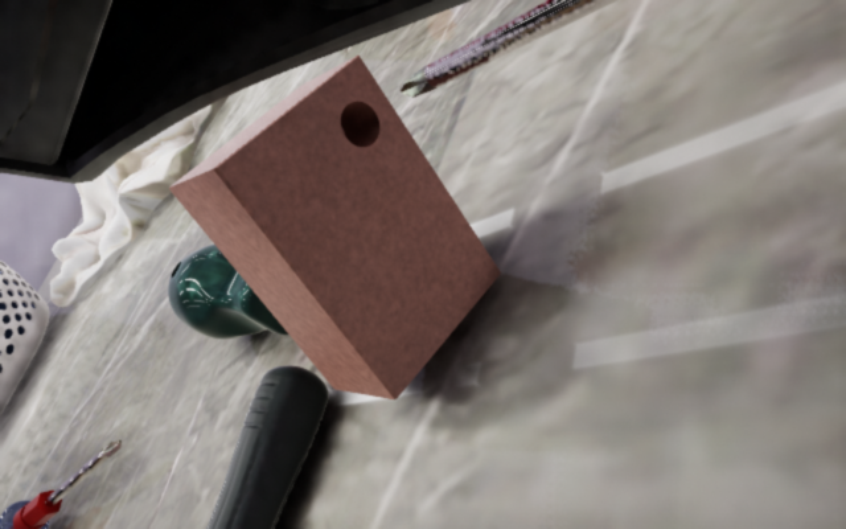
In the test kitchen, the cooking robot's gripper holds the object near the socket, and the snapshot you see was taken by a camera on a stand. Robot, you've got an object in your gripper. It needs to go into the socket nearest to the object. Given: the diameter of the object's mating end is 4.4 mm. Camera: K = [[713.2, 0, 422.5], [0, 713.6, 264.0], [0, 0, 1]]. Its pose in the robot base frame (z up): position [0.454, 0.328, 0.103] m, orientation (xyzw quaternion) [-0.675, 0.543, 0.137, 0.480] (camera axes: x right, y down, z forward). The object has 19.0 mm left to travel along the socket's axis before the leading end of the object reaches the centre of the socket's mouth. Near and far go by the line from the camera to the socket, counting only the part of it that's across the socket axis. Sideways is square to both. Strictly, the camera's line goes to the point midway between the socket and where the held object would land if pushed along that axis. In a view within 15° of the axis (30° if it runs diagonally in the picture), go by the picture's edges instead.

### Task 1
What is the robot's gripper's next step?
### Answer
Swing the object's back end 3° toward the bottom of the picture, pivoting on its leading end. Move the object 0.29 cm toward the bottom of the picture. Then guide it straight in.
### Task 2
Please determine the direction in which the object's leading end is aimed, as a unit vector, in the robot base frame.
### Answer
[-0.05, 1.00, -0.02]
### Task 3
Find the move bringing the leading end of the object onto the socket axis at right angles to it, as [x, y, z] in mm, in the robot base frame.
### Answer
[-0.7, 0.0, -3.1]
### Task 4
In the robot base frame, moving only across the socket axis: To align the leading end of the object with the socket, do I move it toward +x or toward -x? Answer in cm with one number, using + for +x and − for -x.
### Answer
-0.07
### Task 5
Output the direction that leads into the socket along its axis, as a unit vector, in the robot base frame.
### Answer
[0.00, 1.00, 0.00]
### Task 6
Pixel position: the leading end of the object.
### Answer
[403, 91]
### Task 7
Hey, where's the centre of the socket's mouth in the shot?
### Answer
[360, 124]
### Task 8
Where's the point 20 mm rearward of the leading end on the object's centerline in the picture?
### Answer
[471, 56]
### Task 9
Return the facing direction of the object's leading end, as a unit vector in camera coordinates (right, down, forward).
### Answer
[-0.60, 0.10, 0.79]
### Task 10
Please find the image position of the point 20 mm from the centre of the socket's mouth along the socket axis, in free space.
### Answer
[416, 102]
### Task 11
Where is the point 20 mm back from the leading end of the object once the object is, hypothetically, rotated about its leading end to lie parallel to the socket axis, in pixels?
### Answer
[471, 62]
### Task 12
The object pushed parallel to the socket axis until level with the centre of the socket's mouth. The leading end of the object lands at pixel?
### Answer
[351, 113]
